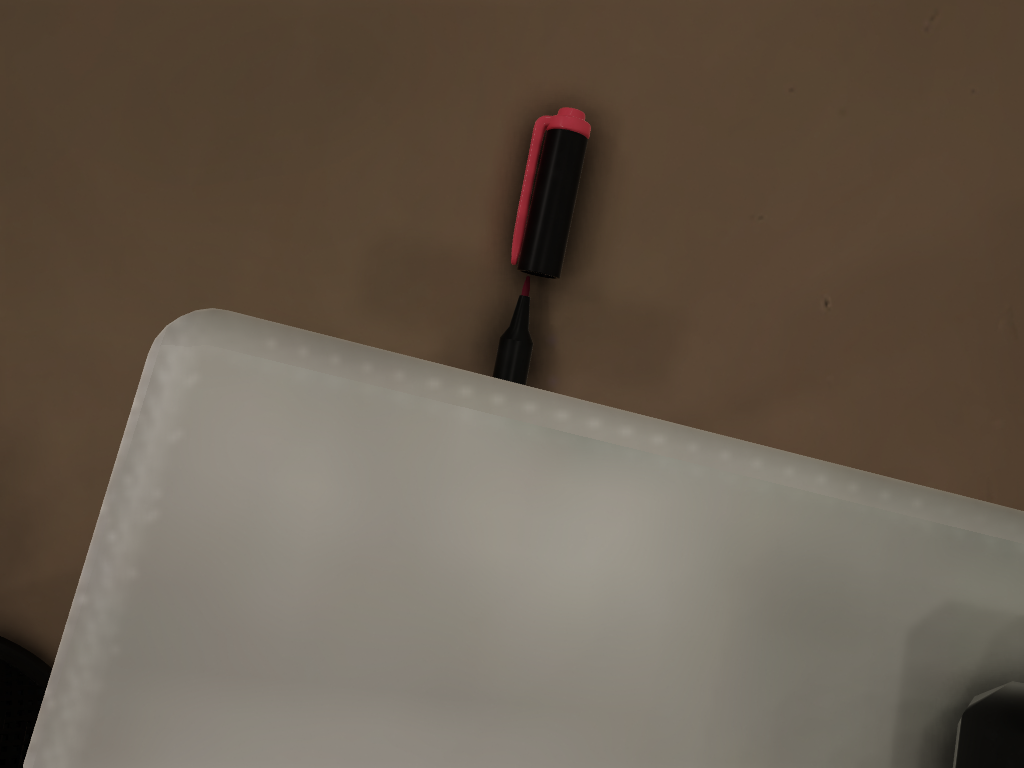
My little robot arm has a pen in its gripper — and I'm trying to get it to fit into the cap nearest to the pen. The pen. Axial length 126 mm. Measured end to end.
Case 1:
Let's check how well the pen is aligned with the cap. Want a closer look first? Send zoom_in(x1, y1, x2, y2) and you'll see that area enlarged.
zoom_in(470, 250, 600, 380)
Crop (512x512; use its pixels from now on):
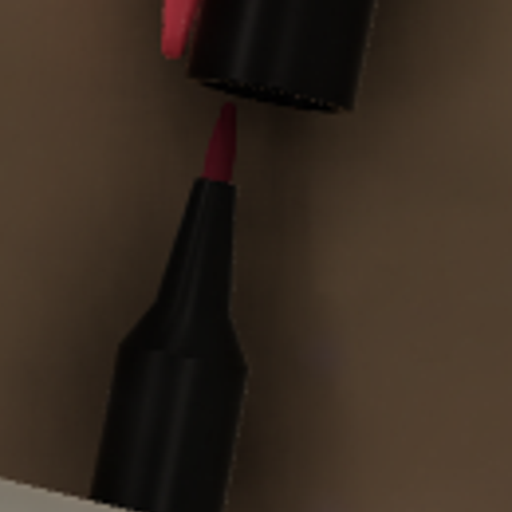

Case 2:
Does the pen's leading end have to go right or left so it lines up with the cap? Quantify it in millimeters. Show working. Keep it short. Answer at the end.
Leading end at x=230, y=101, cap at x=269, y=96
Gap along the axis ≈ 0.6 mm
Pushed straight in, it lands at x=232, y=91
Its miss has a component of 36.5 px left
Scale that way ≈ 16.45 px/mm
Offset = 36.5 / 16.45 = 2.2 mm
=> right, 2.2 mm

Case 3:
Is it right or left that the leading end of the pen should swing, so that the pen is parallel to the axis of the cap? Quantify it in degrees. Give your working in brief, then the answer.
Leading end at x=230, y=101
20 mm back along its center line: x=171, y=423
If it were straight, that would be at x=164, y=422
The difference has a component of 7.5 px right
At about 16.27 px/mm, that's 7.5 / 16.27 = 0.5 mm
Its back end leans asin(0.5 / 20) = 1° that way, so its leading end points left
=> right, 1°

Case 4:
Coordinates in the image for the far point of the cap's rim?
x=267, y=102

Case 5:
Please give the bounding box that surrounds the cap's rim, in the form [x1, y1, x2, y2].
[198, 81, 339, 112]

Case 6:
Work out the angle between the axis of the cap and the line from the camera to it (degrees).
85°

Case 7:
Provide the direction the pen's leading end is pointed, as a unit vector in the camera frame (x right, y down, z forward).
[0.18, -0.98, -0.05]
